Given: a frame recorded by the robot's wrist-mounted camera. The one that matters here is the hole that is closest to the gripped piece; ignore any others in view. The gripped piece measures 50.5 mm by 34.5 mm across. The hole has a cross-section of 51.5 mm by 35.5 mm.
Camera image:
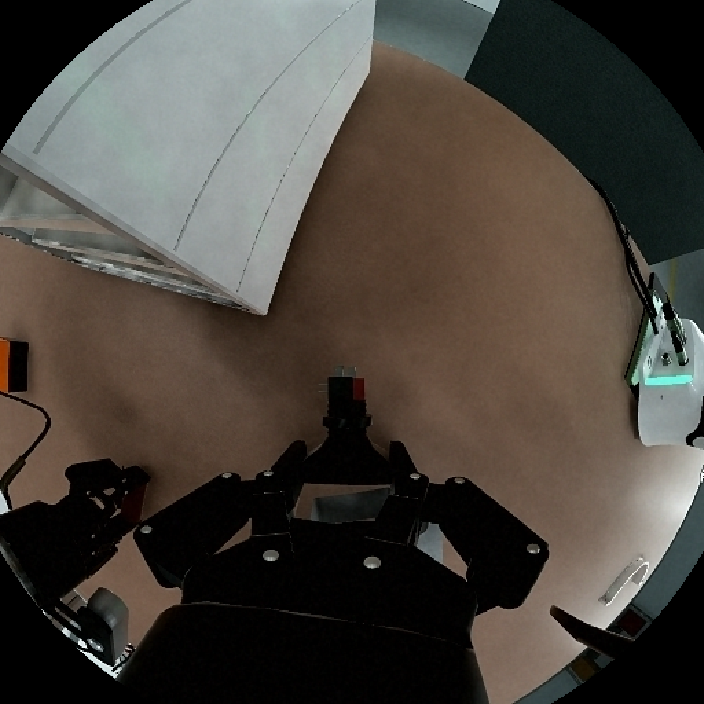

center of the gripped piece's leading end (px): (347, 475)
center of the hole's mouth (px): (353, 505)
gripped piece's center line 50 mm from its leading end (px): (346, 391)
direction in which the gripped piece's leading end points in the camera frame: [0.01, 0.99, -0.11]
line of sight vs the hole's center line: 60°
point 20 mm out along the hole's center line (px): (348, 477)
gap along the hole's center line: 21.9 mm
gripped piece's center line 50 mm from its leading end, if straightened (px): (334, 393)
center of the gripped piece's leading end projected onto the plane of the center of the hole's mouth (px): (353, 505)

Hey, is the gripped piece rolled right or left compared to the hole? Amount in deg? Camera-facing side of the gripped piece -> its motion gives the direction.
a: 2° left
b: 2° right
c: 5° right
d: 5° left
d

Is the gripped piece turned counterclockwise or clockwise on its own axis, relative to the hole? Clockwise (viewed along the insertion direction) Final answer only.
clockwise

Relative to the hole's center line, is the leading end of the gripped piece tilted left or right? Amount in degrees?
left, 8°

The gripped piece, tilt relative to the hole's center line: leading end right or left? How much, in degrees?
left, 8°

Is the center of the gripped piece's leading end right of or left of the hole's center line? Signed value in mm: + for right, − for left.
0.0

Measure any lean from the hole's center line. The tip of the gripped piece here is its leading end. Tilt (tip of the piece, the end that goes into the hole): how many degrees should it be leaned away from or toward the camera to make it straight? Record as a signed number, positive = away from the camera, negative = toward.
4°

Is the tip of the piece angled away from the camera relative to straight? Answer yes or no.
no

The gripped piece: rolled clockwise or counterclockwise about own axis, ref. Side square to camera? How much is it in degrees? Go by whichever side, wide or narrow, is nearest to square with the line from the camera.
clockwise, 4°
